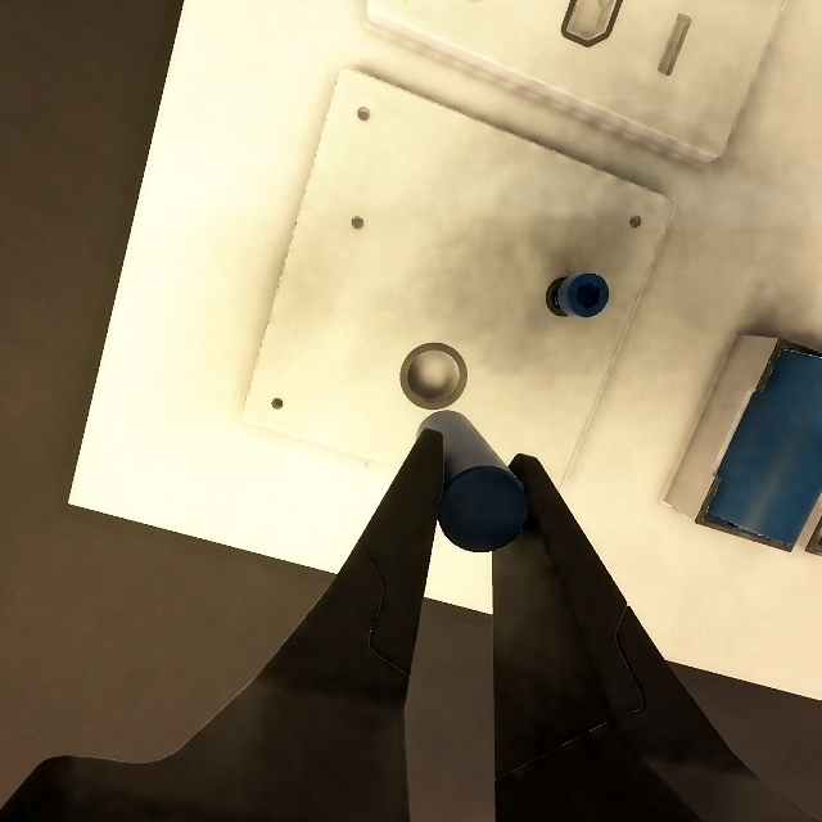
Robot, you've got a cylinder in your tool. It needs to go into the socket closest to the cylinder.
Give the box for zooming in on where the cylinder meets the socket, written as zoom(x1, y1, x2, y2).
zoom(320, 240, 580, 500)
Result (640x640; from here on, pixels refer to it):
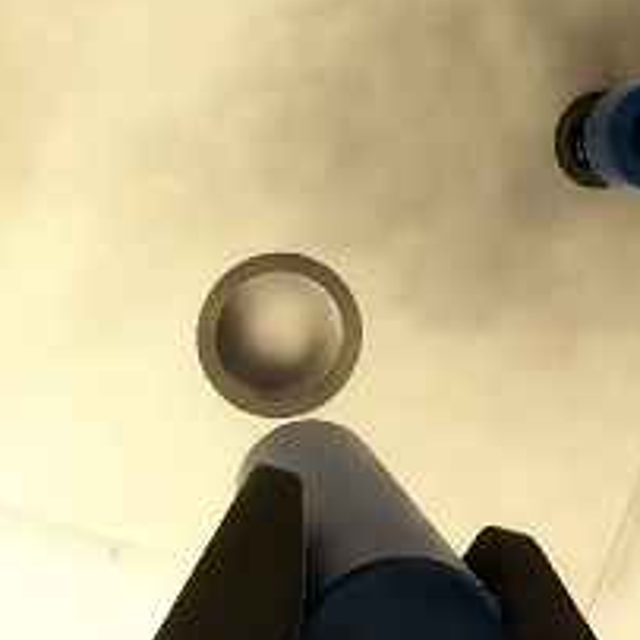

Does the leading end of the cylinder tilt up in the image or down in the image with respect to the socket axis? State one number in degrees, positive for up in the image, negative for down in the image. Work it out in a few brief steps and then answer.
Leading end at (308, 491)
30 mm back along its center line: (356, 581)
If it were straight, that would be at (361, 583)
The difference has a component of 2.9 px up in the image
At about 11.24 px/mm, that's 2.9 / 11.24 = 0.3 mm
Its back end leans asin(0.3 / 30) = 1° that way, so its leading end points down in the image
=> -1

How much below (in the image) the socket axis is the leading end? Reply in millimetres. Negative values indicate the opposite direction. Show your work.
Leading end at (308, 491), socket at (279, 336)
Gap along the axis ≈ 35.1 mm
Pushed straight in, it lands at (269, 423)
Its miss has a component of 86.6 px down in the image
Scale that way ≈ 7.41 px/mm
Offset = 86.6 / 7.41 = 11.7 mm
=> 11.7

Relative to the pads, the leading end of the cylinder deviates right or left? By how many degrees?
0 degrees

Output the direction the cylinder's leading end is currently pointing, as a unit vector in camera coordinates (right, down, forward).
[-0.07, -0.20, 0.98]
